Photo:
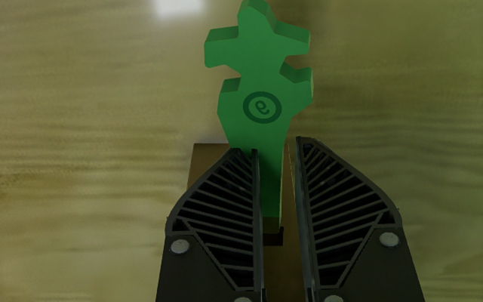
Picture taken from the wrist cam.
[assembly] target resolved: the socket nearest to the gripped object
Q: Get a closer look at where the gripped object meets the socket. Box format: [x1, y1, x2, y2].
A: [140, 60, 350, 270]
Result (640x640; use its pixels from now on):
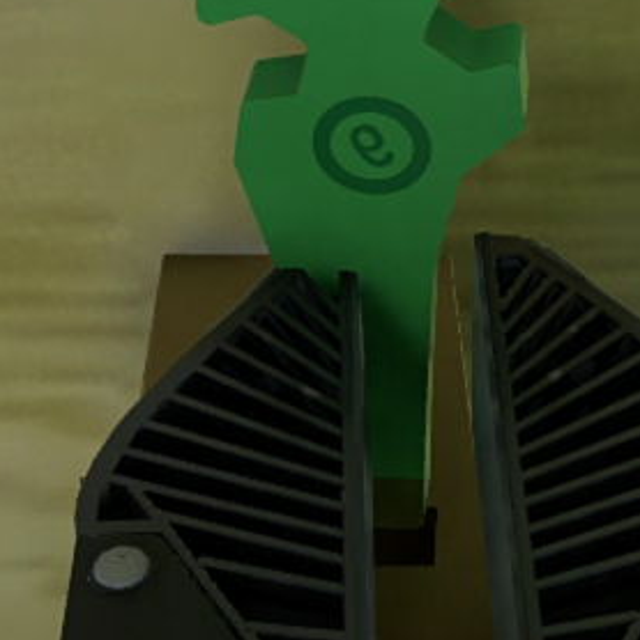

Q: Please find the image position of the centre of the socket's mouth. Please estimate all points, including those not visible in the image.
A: (368, 535)

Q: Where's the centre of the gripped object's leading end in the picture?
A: (367, 509)

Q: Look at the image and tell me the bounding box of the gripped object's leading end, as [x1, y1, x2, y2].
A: [310, 482, 422, 537]

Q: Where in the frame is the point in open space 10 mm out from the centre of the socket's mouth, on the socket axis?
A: (369, 466)

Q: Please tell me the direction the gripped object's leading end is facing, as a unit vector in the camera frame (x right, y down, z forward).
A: [0.03, 0.77, 0.64]

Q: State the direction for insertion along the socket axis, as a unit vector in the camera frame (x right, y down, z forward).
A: [0.00, 0.86, 0.51]

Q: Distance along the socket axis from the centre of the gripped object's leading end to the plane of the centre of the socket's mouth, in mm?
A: 4 mm

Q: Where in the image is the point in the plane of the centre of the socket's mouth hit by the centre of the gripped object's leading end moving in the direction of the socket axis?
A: (366, 539)

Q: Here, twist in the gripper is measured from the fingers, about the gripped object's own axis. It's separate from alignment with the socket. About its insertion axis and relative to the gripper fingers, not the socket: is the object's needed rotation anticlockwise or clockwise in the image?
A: anticlockwise

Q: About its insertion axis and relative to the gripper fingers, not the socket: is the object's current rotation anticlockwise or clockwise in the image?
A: clockwise

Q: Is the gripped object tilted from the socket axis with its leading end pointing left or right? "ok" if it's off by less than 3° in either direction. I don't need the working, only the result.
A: ok

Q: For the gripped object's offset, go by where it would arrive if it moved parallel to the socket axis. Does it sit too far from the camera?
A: No.

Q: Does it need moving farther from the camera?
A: Yes.

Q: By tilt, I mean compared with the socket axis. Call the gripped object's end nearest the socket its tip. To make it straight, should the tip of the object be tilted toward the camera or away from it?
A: The tip should be tilted 10° toward the camera.

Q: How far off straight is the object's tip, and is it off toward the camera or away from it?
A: 10°, away from the camera

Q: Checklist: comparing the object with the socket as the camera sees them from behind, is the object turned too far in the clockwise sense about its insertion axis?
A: Yes

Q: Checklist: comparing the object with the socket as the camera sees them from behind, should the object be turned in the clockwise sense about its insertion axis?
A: No
